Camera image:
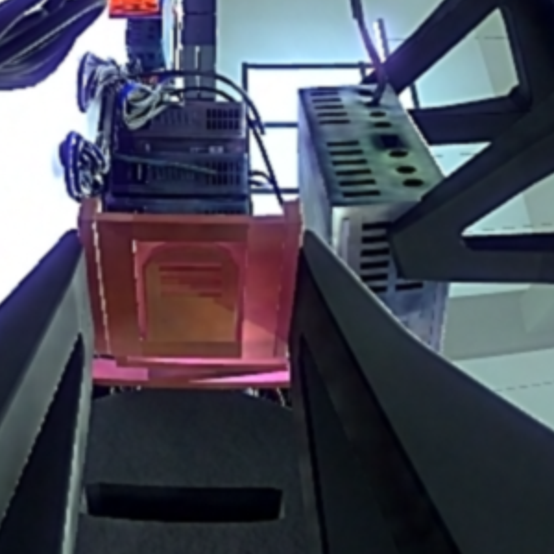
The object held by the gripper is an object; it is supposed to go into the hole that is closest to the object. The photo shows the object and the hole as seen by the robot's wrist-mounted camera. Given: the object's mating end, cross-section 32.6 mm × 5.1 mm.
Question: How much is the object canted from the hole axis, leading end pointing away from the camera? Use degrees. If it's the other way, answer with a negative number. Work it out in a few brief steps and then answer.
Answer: Leading end at (192, 378)
30 mm back along its center line: (190, 245)
If it were straight, that would be at (192, 220)
The difference has a component of 21.5 px toward the camera
At about 3.75 px/mm, that's 21.5 / 3.75 = 5.7 mm
Its back end leans asin(5.7 / 30) = 11° that way, so its leading end points away from the camera
Answer: 11
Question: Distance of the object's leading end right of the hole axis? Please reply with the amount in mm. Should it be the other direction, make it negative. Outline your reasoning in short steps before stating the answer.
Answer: Leading end at (192, 378), hole at (182, 504)
Gap along the axis ≈ 33.3 mm
Pushed straight in, it lands at (193, 505)
Its miss has a component of 11.1 px right
Scale that way ≈ 5.58 px/mm
Offset = 11.1 / 5.58 = 2.0 mm
Answer: 2.0
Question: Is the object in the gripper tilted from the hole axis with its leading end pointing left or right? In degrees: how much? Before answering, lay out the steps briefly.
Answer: Leading end at (192, 378)
30 mm back along its center line: (190, 245)
If it were straight, that would be at (192, 220)
The difference has a component of 1.7 px left
At about 7.42 px/mm, that's 1.7 / 7.42 = 0.2 mm
Its back end leans asin(0.2 / 30) = 0° that way
Answer: 0°
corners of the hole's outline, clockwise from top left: (84, 481), (282, 486), (285, 522), (77, 516)
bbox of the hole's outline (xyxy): [77, 481, 285, 522]
